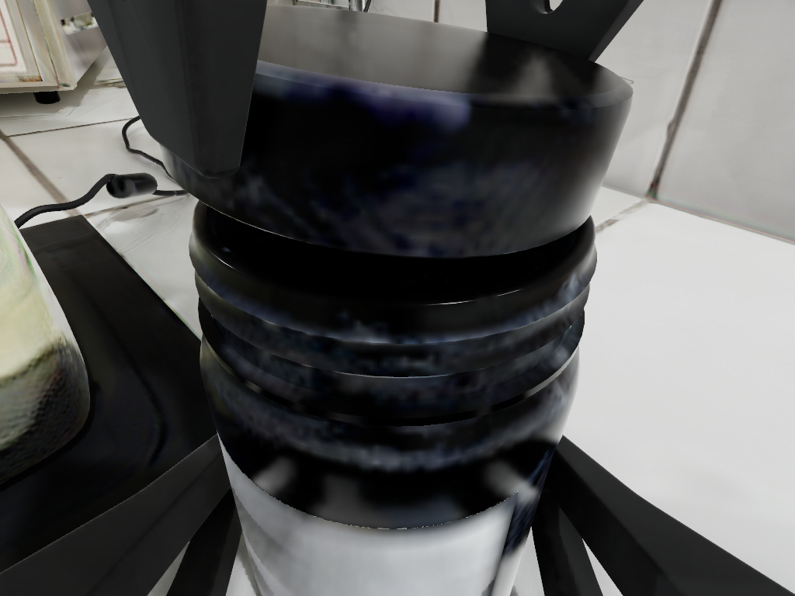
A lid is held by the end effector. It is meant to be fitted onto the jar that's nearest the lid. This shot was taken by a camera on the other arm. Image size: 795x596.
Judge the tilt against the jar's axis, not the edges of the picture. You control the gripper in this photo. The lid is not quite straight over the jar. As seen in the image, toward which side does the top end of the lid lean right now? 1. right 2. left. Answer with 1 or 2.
1
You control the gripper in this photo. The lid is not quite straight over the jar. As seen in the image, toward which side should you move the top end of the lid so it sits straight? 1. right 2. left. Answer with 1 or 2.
2
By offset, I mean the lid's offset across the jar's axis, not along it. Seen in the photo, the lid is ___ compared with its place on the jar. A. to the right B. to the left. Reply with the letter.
B
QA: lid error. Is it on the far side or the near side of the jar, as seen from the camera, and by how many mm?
Far side, 8.4 mm
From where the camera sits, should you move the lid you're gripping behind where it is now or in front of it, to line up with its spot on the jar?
In front
